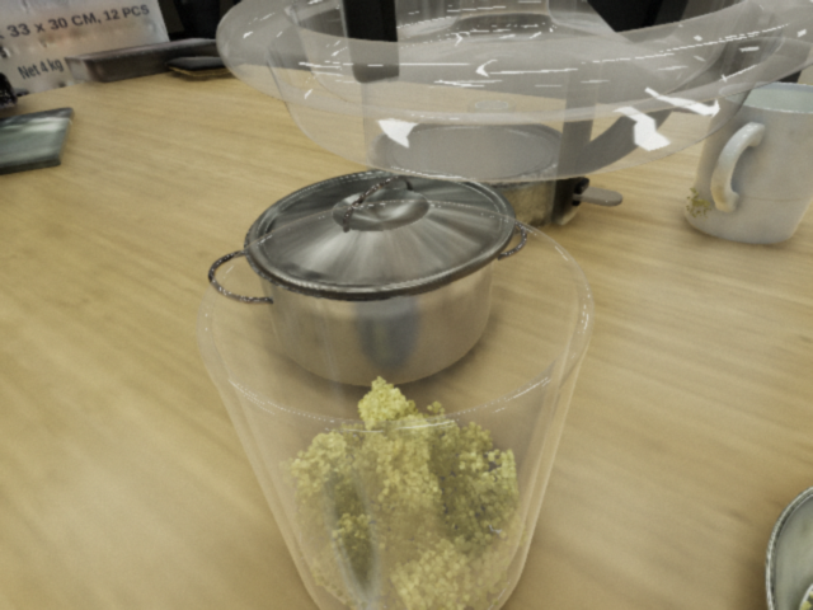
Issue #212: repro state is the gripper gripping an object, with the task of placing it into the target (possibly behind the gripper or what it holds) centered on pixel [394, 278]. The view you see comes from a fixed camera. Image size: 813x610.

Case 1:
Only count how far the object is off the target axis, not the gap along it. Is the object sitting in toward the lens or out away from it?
out
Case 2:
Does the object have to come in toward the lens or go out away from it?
in
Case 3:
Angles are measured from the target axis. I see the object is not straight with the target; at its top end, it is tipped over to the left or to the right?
It is tipped to the left.
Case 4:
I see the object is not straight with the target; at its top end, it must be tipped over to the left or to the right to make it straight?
It must be tipped to the right.
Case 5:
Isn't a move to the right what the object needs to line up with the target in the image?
No
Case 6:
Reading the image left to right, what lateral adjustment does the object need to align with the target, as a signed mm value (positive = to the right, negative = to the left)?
-21.0 mm
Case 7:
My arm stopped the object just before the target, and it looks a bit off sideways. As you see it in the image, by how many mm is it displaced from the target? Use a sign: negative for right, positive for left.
-21.0 mm
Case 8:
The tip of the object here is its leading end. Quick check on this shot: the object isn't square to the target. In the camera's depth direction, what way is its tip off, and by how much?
Away from the camera, 6°
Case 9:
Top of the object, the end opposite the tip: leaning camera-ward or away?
Camera-ward
